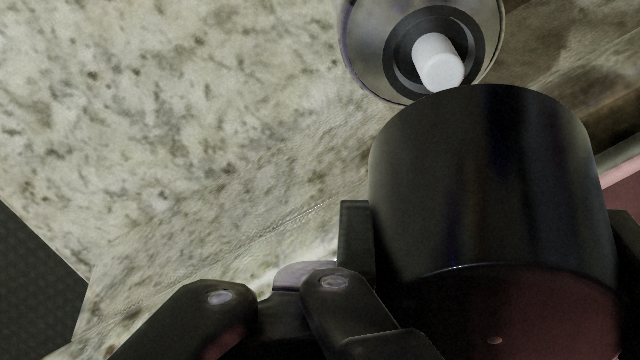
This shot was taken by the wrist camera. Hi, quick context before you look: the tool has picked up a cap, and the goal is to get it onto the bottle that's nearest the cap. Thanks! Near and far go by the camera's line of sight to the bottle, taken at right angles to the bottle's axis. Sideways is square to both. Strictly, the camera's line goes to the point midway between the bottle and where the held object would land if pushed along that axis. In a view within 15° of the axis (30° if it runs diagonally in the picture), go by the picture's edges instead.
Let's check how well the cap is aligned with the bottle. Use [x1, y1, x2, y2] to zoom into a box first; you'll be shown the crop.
[270, 10, 620, 360]
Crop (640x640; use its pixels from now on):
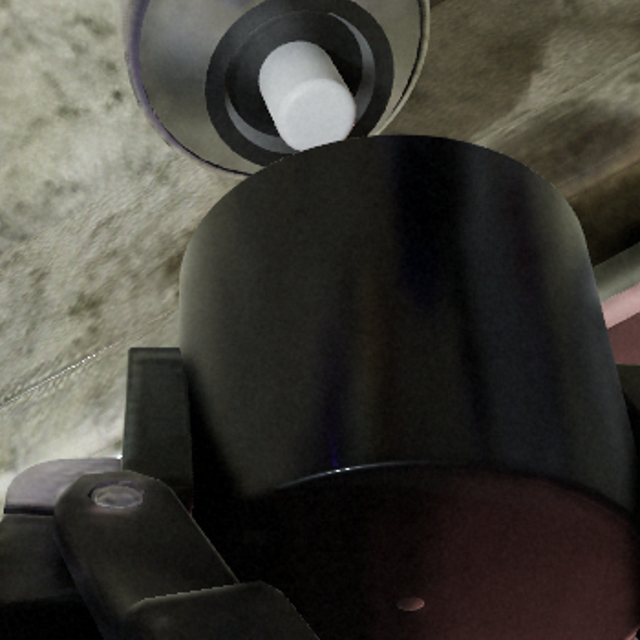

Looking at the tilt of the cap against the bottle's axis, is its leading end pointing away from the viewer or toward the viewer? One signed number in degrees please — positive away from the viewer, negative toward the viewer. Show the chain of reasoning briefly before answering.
Leading end at x=378, y=284
30 mm back along its center line: x=398, y=475
If it were straight, that would be at x=445, y=420
The difference has a component of 39.1 px away from the viewer
At about 6.83 px/mm, that's 39.1 / 6.83 = 5.7 mm
Its rear end leans asin(5.7 / 30) = 11° that way, so its leading end points toward the viewer
=> -11

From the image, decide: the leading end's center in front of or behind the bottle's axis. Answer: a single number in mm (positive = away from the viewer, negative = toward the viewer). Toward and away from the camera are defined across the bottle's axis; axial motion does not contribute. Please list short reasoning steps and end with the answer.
Leading end at x=378, y=284, bottle at x=318, y=119
Gap along the axis ≈ 33.8 mm
Pushed straight on, it lands at x=323, y=171
Its miss has a component of 48.7 px away from the viewer
Scale that way ≈ 5.91 px/mm
Offset = 48.7 / 5.91 = 8.2 mm
=> 8.2

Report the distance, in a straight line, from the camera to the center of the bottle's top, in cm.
20.3 cm

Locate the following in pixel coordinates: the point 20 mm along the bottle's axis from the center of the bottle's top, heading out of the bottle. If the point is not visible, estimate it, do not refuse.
x=349, y=178

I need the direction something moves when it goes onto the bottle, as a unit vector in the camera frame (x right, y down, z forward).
[-0.06, -0.52, 0.85]

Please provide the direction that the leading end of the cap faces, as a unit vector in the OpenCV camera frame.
[0.07, -0.74, 0.66]

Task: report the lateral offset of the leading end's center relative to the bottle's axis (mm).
8.7
